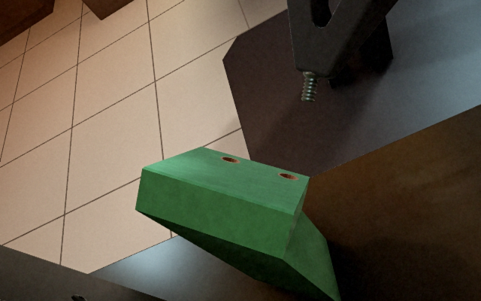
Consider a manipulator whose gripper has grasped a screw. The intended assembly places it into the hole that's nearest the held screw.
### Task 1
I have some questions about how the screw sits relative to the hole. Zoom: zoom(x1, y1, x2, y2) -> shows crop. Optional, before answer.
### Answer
zoom(220, 60, 370, 210)
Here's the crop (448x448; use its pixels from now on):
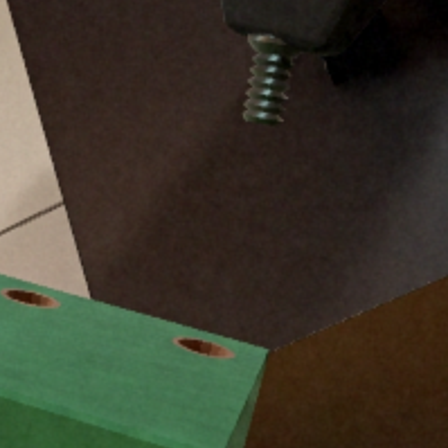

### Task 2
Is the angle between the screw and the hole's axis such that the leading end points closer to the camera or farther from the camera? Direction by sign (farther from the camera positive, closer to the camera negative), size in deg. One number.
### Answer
-2

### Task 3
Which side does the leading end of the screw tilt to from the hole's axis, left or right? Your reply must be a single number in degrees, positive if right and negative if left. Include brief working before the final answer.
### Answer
Leading end at [261, 123]
10 mm back along its center line: [278, 36]
If it were straight, that would be at [283, 37]
The difference has a component of 4.6 px left
At about 8.81 px/mm, that's 4.6 / 8.81 = 0.5 mm
Its tail end leans asin(0.5 / 10) = 3° that way, so its leading end points right
Final answer: 3

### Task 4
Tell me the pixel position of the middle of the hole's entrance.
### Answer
[203, 347]

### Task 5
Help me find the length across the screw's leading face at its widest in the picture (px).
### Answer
42 px

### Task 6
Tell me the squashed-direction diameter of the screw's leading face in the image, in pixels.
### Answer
1 px

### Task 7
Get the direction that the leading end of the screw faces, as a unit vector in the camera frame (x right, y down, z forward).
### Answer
[-0.17, 0.97, 0.16]

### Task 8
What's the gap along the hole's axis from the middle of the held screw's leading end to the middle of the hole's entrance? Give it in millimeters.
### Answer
28.6 mm

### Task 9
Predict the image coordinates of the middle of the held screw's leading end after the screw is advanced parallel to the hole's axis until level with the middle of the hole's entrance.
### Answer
[201, 355]

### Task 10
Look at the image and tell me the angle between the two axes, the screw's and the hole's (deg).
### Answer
4°
